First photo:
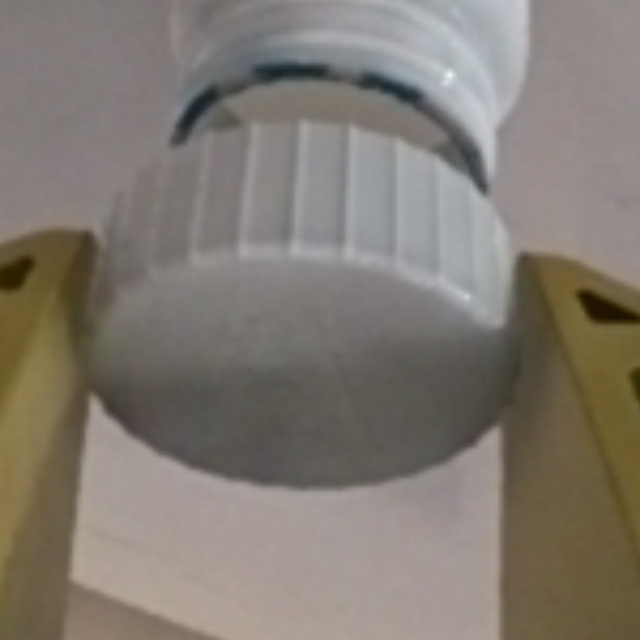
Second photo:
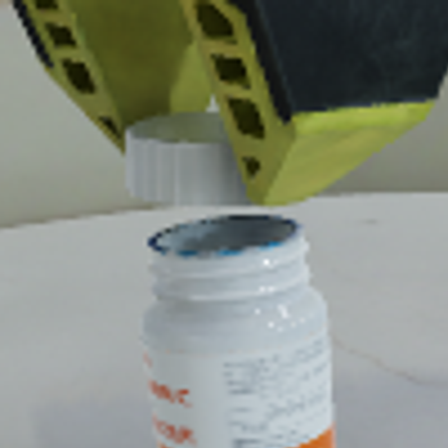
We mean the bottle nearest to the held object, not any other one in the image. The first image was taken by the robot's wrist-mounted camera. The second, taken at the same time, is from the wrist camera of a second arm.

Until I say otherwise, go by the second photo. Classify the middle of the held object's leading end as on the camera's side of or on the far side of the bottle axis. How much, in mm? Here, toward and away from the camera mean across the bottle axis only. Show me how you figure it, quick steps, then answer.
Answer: The second photo: leading end at (220, 186), bottle at (225, 232)
The first photo: leading end at (305, 267), bottle at (325, 184)
Let g be the gap along the axis, d the offset away from the second photo's camera, and s the offset to the right in the second photo
s ≈ -0.1 mm
In the second photo it looks 11.5 mm out along the axis: 0.97 g + 0.25 d = 11.5
In the first photo it looks -0.6 mm across the axis (right is positive): -0.85 d + 0.52 s = -0.6
Solving: g = 11.7 mm, d = 0.6 mm
Answer: 0.6 mm to the far side
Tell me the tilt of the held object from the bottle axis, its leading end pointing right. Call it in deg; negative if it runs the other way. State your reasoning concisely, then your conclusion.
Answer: Leading end at (220, 186)
10 mm back along its center line: (221, 146)
If it were straight, that would be at (216, 146)
The difference has a component of 4.5 px right
At about 4.55 px/mm, that's 4.5 / 4.55 = 1.0 mm
Its tail end leans asin(1.0 / 10) = 6° that way, so its leading end points left
Answer: -6
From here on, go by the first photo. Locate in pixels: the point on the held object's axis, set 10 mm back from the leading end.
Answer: (300, 347)
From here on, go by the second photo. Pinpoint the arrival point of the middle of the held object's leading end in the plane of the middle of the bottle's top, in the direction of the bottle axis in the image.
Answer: (224, 231)
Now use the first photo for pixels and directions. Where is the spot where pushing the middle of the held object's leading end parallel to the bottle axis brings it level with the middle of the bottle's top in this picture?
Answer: (319, 181)
